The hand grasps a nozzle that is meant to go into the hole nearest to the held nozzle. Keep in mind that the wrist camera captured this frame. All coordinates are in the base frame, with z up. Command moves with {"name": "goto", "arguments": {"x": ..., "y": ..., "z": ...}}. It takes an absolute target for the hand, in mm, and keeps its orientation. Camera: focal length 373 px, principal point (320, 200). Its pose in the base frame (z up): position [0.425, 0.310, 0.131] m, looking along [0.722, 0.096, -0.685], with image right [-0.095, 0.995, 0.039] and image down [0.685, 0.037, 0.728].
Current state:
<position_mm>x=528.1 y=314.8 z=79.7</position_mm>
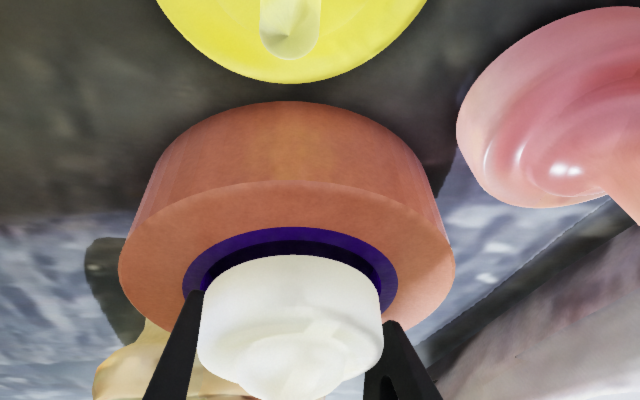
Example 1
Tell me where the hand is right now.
x=528.1 y=314.8 z=79.7
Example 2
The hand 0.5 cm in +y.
{"name": "goto", "arguments": {"x": 528.1, "y": 319.8, "z": 79.7}}
